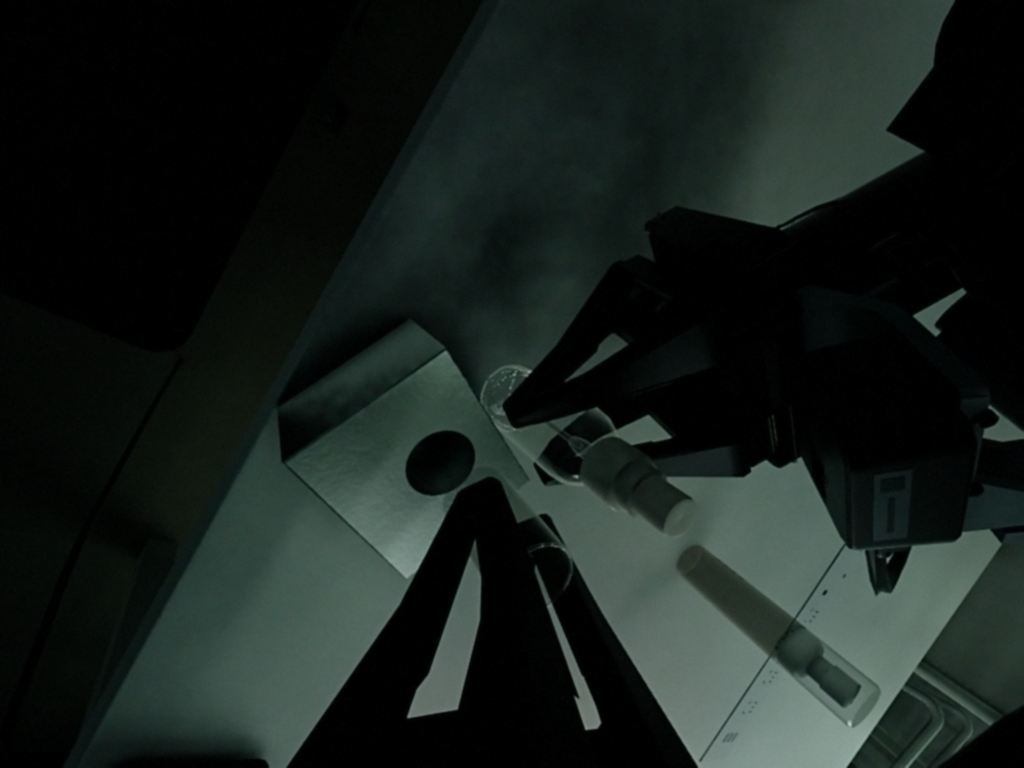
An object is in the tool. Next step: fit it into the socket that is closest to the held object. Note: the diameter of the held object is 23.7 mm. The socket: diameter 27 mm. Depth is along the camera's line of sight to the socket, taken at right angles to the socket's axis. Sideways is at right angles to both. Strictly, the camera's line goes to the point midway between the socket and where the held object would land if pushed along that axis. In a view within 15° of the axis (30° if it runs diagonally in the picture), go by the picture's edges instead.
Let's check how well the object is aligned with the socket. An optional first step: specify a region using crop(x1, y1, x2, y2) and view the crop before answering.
crop(360, 390, 520, 550)
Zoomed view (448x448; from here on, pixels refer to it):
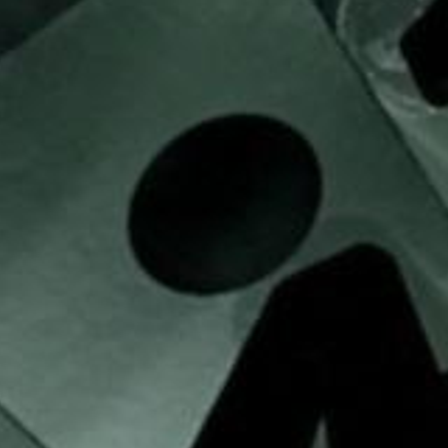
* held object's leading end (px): (327, 305)
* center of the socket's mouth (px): (228, 206)
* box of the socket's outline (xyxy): [127, 113, 322, 295]
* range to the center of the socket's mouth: 17.6 cm
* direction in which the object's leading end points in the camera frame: [-0.45, -0.32, 0.84]
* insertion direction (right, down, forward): [-0.45, -0.34, 0.83]
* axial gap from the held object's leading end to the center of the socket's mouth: 24.2 mm
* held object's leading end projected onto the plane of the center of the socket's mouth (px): (257, 208)
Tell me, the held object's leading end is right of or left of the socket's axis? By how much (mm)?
right, 3.0 mm
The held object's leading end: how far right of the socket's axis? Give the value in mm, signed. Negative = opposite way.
+3.0
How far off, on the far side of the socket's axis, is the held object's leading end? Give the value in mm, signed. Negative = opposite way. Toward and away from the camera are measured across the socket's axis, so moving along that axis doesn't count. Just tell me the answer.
+3.0
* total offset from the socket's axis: 4.2 mm
